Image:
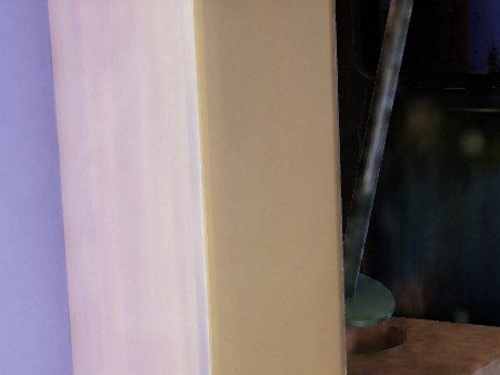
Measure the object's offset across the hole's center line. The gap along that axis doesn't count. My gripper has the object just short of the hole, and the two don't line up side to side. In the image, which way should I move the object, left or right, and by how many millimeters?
Right, 1 mm
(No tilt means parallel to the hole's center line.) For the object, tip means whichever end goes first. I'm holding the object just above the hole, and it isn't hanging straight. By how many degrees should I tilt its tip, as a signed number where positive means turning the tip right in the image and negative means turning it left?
12°
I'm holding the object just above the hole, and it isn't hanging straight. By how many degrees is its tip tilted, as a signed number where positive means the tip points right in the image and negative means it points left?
-12°
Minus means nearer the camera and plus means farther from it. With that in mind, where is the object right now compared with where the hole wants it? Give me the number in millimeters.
-2 mm
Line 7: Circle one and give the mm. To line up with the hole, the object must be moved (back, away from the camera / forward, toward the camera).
Back, away from the camera, 2 mm
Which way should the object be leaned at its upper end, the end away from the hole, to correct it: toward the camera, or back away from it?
Back away from it
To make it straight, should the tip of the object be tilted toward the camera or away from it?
The tip should be tilted 15° toward the camera.
